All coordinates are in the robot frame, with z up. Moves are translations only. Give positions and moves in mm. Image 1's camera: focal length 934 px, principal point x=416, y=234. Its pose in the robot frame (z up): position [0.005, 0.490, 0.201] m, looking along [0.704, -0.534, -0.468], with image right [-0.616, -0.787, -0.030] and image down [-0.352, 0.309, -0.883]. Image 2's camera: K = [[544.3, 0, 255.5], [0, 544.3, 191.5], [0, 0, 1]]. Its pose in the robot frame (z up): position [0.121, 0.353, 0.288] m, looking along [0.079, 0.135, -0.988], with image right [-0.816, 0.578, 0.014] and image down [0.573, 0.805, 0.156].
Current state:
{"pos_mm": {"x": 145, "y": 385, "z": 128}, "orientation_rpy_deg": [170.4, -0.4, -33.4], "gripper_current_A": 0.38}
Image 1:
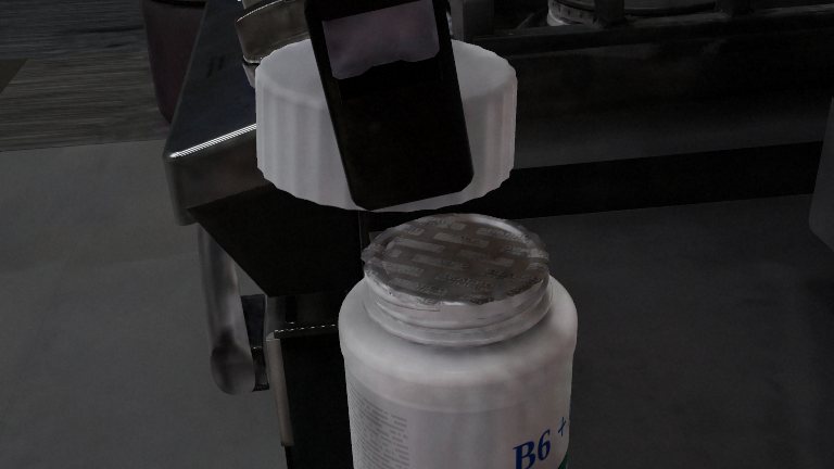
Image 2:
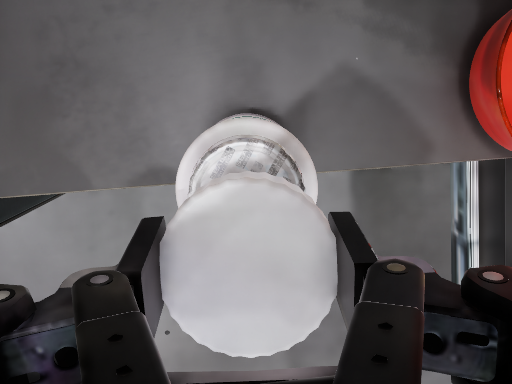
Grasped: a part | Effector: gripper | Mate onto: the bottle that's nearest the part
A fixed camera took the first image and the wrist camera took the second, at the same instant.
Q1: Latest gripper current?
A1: 0.38 A
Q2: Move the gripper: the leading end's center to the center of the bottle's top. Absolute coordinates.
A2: {"x": 138, "y": 373, "z": 105}
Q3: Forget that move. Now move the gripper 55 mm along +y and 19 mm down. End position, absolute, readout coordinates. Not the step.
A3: {"x": 145, "y": 440, "z": 109}
